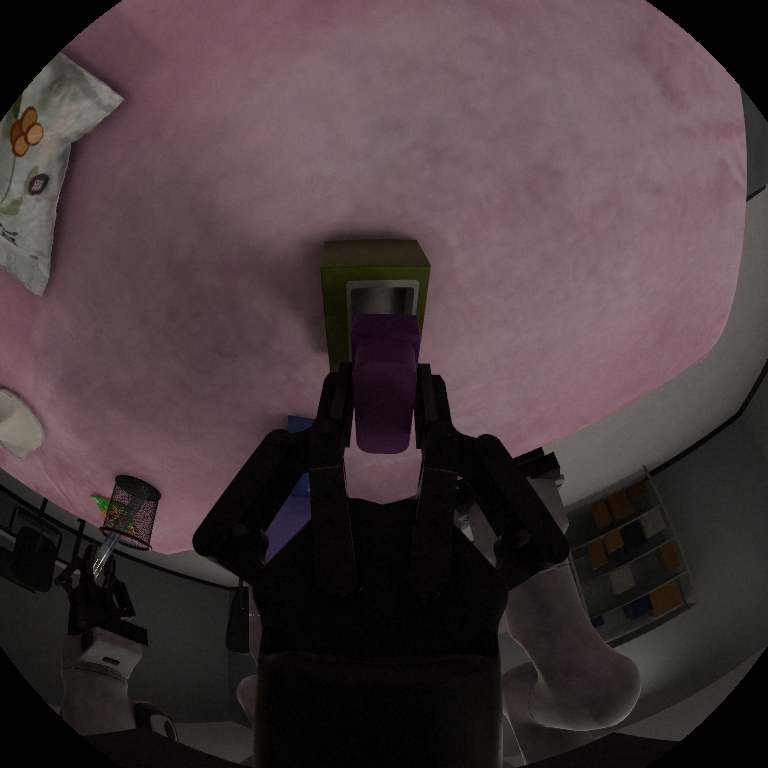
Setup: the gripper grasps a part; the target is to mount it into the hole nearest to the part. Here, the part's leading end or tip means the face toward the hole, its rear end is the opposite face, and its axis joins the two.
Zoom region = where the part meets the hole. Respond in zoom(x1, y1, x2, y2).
zoom(270, 250, 480, 460)
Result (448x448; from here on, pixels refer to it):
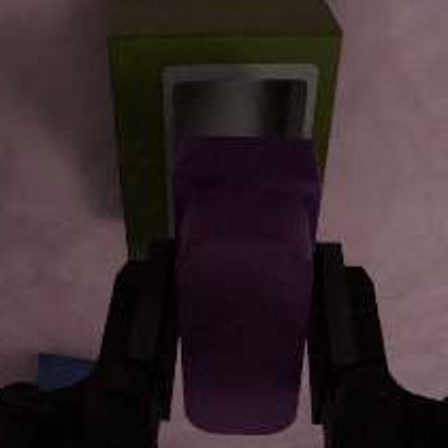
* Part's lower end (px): (245, 247)
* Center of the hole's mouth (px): (237, 183)
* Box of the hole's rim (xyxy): [172, 79, 308, 270]
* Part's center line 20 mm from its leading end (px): (243, 298)
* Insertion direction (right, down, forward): [-0.10, -0.71, 0.69]
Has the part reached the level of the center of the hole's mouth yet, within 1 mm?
No
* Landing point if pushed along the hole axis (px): (234, 183)
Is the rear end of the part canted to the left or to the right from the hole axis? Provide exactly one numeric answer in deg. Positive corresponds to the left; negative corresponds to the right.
+6
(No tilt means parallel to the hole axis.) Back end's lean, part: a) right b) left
b
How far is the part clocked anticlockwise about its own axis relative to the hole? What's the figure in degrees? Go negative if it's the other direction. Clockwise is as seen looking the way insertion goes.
0
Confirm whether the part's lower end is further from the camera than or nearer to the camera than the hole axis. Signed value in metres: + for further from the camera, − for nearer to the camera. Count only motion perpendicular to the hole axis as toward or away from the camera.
-0.0003
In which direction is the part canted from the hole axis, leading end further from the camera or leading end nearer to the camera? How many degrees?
Further, 7°
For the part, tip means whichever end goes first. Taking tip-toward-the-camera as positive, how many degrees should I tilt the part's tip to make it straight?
7 degrees
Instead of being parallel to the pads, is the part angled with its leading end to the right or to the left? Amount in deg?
0°
